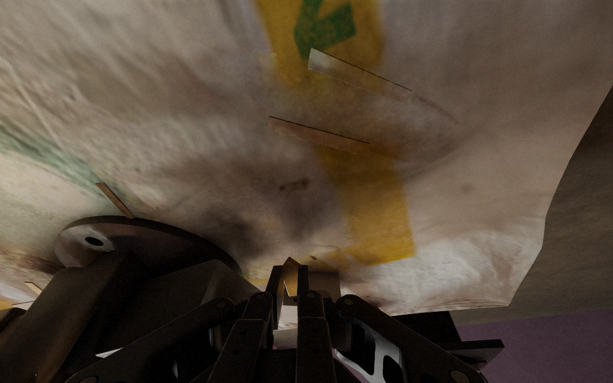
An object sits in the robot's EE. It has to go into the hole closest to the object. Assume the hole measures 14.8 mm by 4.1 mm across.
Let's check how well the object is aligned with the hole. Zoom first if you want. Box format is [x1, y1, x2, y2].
[240, 230, 340, 330]
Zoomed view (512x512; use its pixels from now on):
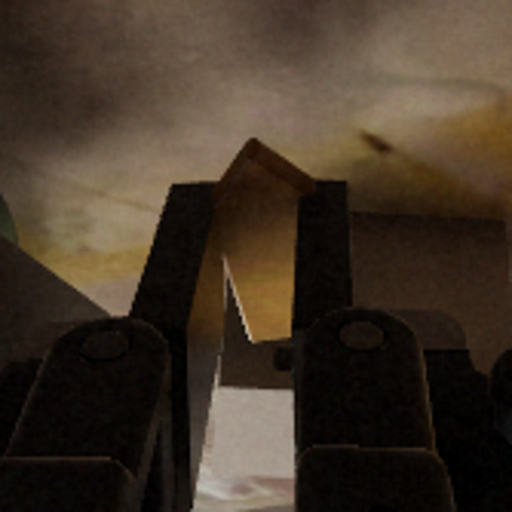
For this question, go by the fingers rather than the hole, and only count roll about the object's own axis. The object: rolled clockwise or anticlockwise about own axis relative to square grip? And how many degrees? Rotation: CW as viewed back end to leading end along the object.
6° anticlockwise
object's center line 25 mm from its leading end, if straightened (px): (297,262)
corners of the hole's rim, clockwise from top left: (273,347), (354,351), (354,374), (272,370)
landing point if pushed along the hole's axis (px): (281,360)
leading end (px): (286,329)
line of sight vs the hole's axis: 22°
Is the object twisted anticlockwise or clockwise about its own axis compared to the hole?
anticlockwise
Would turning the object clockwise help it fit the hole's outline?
Yes.
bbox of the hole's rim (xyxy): [272, 347, 354, 374]
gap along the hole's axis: 13.4 mm
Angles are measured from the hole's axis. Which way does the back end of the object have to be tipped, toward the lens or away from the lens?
Away from the lens
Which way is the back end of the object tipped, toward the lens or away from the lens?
Toward the lens
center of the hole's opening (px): (313,360)
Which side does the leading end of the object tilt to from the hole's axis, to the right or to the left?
right
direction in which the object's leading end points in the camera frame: [0.02, 0.65, 0.76]
